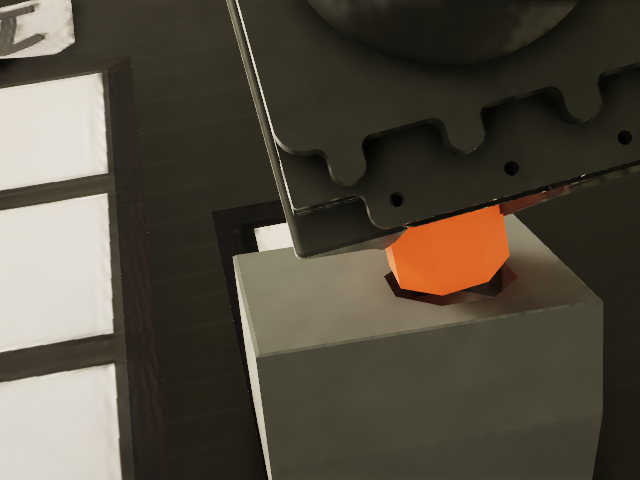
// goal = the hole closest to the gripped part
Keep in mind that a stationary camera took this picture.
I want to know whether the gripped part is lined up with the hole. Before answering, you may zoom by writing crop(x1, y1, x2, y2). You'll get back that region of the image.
crop(300, 150, 550, 400)
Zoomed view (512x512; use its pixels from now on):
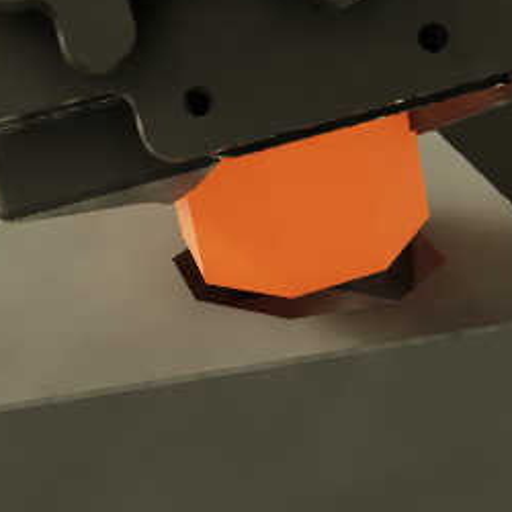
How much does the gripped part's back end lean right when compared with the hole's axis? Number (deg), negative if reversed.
-7
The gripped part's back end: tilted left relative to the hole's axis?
yes
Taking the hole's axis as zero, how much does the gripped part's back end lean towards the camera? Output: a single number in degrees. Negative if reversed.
8
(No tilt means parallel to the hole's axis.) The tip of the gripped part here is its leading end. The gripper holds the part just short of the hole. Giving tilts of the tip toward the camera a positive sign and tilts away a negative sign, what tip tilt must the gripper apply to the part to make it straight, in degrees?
+8°
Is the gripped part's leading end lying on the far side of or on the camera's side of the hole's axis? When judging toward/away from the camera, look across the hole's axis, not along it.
far side
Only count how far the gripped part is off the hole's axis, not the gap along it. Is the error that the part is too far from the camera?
Yes
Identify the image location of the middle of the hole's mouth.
(307, 259)
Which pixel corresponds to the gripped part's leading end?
(304, 228)
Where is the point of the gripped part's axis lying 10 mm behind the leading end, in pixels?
(291, 161)
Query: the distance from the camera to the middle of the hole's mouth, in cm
27.1 cm
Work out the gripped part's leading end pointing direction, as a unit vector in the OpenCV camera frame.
[0.23, 0.85, 0.48]
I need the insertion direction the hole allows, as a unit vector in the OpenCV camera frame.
[0.10, 0.93, 0.37]
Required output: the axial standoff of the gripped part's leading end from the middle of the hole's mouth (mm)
3.7
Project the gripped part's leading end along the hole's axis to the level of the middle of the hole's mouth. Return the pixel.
(306, 255)
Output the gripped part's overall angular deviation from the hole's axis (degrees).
11
